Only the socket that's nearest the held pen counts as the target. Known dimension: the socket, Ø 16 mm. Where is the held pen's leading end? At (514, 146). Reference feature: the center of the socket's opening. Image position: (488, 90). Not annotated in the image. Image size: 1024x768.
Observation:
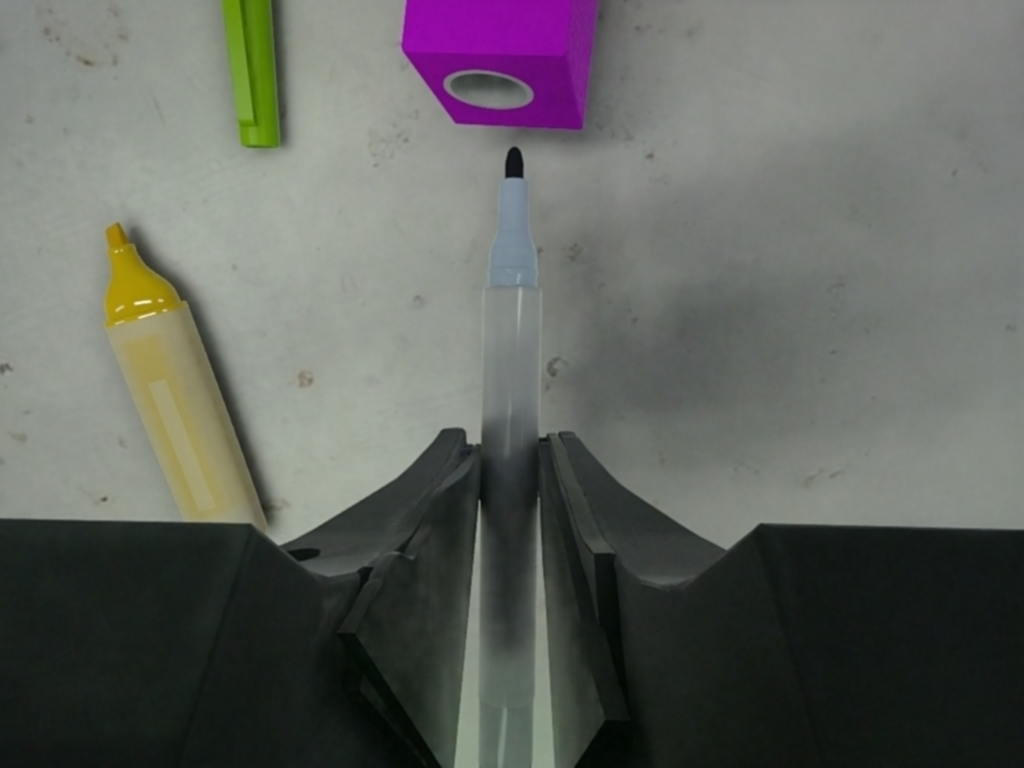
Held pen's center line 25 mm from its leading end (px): (512, 261)
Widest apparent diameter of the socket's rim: 78 px
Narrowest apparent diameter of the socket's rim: 31 px
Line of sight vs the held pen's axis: 72.3°
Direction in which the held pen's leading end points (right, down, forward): [0.02, -1.00, -0.03]
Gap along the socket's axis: 8 mm
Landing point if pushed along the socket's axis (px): (518, 109)
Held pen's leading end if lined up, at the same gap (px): (484, 130)
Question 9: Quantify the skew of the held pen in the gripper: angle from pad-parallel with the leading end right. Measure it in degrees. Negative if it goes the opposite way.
-0.4
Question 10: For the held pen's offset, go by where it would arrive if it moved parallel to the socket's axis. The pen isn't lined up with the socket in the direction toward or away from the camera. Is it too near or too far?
Too far
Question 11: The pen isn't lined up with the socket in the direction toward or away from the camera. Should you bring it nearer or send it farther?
Nearer
